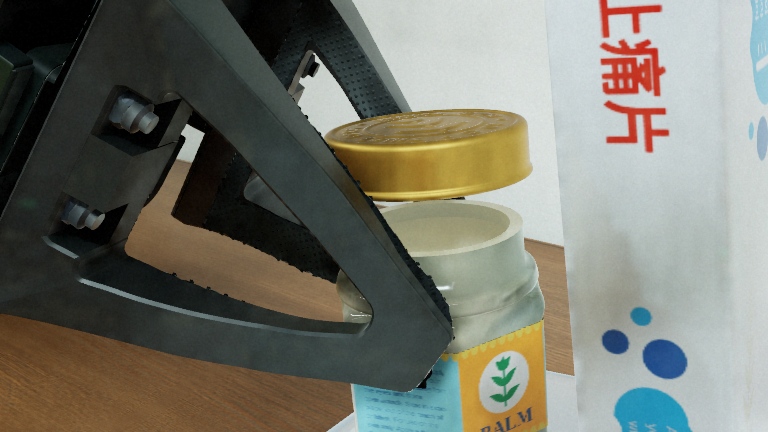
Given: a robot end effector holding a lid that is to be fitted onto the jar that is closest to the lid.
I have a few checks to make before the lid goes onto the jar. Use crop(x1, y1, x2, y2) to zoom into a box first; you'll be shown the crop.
crop(340, 20, 640, 320)
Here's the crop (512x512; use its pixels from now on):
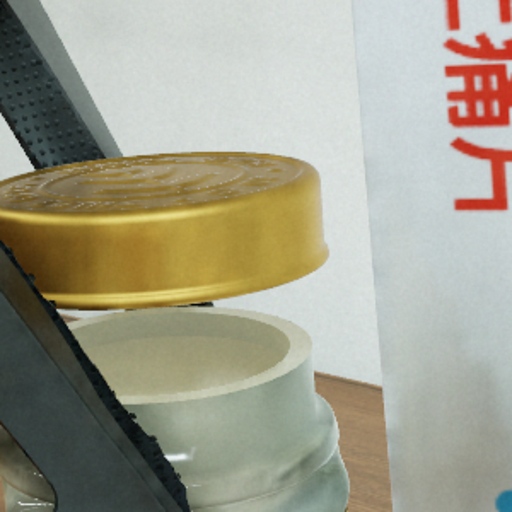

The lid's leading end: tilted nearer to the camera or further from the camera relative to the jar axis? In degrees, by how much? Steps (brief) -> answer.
If it were straight, the lid would be seen about 75° from end-on
It's seen about 78° from end-on
Its rear end leans 78 - 75 = 3° further from the camera, so its leading end points nearer to the camera
So: 3° nearer

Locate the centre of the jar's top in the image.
(157, 351)

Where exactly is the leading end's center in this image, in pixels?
(151, 269)

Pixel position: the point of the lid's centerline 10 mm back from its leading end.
(144, 182)

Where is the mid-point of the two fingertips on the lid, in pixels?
(216, 471)

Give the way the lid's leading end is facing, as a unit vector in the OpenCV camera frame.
[0.09, 0.97, 0.24]

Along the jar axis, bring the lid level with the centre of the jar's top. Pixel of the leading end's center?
(157, 351)
